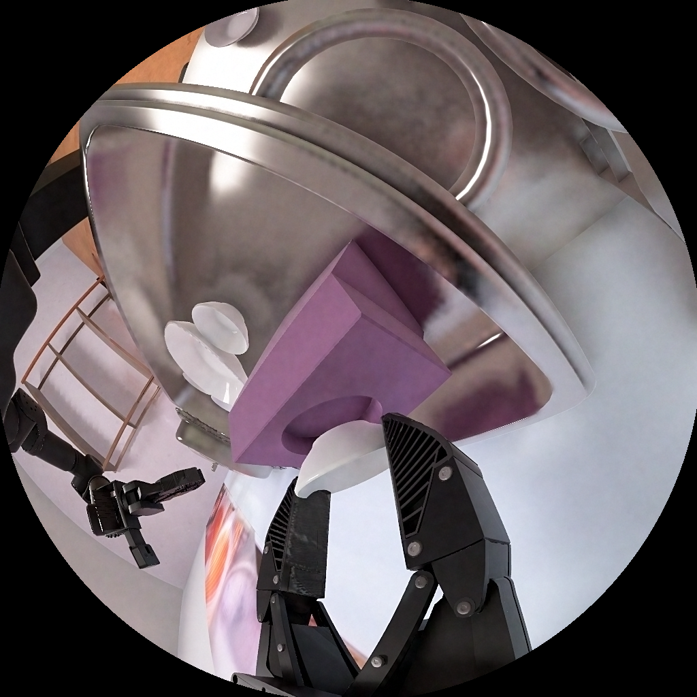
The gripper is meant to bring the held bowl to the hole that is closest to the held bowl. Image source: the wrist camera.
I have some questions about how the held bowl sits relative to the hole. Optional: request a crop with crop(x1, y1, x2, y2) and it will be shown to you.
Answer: crop(260, 340, 430, 510)
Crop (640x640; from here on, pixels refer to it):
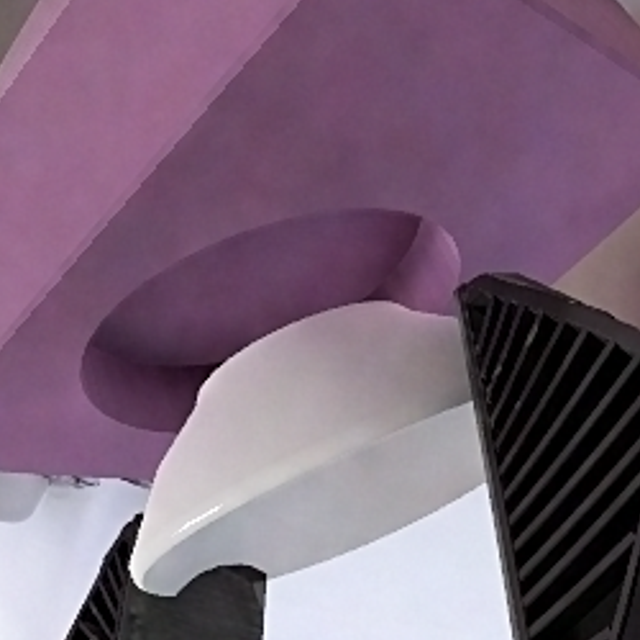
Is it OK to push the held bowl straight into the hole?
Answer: Not yet. Tilt the held bowl's back end 2° to the left and 5° nearer to the camera, pivoting on its leading end. Move the held bowl 2.5 mm to the left and 0.7 mm further from the camera. Then slide it straight in.
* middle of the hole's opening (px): (277, 338)
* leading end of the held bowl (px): (306, 365)
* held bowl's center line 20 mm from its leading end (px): (361, 480)
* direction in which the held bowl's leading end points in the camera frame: [-0.40, -0.68, 0.61]
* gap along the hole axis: 6.7 mm
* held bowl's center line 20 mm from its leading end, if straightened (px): (355, 479)
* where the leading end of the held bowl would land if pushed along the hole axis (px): (292, 330)
